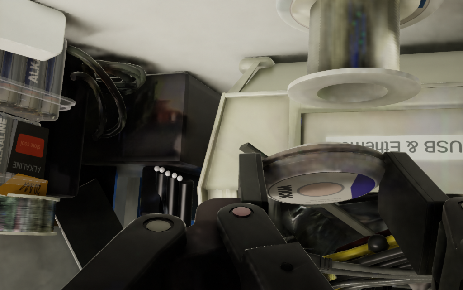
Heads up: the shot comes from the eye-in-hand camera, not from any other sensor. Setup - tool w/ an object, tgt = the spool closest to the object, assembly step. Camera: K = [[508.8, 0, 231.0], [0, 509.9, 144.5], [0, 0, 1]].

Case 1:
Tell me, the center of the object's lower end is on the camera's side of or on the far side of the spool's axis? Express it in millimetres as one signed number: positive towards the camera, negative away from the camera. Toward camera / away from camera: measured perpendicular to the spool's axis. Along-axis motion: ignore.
-2.3
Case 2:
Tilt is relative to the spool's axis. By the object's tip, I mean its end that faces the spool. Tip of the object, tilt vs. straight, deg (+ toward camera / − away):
-12°
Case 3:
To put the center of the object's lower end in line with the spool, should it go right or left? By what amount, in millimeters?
right, 10.4 mm
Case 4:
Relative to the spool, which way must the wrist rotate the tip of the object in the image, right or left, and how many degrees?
Right, 7 degrees
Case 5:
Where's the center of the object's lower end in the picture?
[318, 157]
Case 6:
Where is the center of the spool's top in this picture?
[351, 93]
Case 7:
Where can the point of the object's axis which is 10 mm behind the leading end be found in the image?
[321, 185]
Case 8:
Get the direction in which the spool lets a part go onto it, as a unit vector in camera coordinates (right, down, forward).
[0.05, -0.98, 0.17]
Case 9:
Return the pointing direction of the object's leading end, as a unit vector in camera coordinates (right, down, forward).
[-0.02, -0.92, 0.39]
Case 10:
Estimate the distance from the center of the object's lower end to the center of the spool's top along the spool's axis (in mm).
21.5 mm
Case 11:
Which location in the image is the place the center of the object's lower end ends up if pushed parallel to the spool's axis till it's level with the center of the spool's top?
[320, 95]
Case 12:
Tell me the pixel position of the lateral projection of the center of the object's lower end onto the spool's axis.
[350, 157]
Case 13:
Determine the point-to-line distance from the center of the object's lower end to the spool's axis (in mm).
10.7 mm
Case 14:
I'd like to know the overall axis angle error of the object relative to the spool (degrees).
14 degrees
